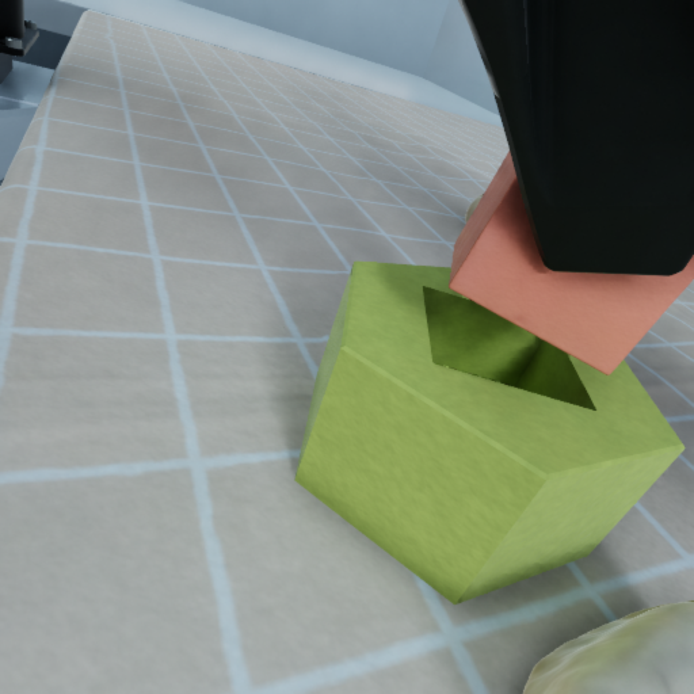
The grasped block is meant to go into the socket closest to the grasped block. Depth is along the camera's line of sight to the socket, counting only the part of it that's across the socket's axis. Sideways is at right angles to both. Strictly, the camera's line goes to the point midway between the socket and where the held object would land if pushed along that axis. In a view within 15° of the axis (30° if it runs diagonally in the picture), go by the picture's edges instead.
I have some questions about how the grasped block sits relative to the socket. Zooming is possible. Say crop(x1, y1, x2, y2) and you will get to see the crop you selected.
crop(330, 120, 670, 460)
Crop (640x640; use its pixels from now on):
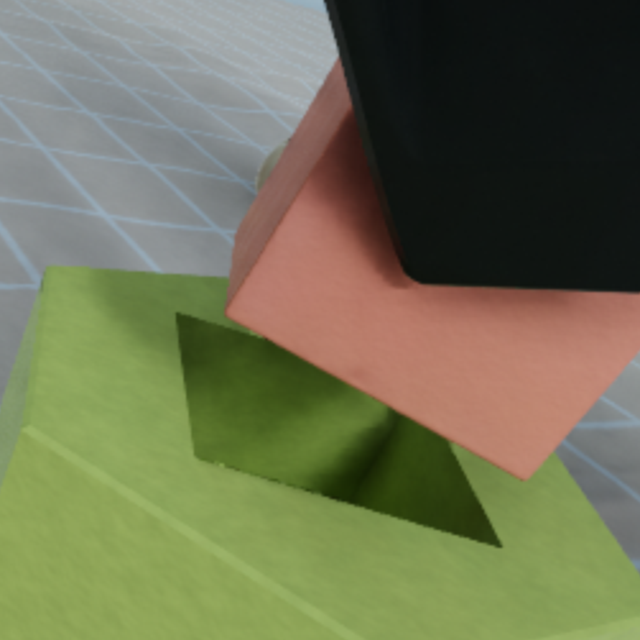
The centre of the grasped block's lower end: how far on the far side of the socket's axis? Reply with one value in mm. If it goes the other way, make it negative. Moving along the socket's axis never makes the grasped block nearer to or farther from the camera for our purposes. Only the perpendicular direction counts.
-0.3
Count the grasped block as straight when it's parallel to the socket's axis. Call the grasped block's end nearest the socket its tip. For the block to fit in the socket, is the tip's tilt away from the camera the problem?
No
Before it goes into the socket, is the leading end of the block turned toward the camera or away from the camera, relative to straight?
toward
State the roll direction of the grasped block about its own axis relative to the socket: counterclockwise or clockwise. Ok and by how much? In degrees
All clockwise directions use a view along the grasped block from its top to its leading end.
clockwise, 11 degrees
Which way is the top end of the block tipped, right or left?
It's tipped right.
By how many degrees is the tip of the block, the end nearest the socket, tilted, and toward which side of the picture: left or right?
6° to the left
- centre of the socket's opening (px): (322, 417)
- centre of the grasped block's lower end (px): (360, 343)
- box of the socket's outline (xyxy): [174, 311, 506, 550]
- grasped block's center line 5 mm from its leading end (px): (385, 307)
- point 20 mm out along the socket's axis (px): (402, 270)
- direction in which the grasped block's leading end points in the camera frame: [-0.42, 0.78, 0.47]
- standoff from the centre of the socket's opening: 10.5 mm
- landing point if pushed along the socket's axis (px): (320, 417)
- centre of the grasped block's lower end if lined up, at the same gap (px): (362, 343)
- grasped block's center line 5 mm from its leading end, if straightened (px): (380, 306)
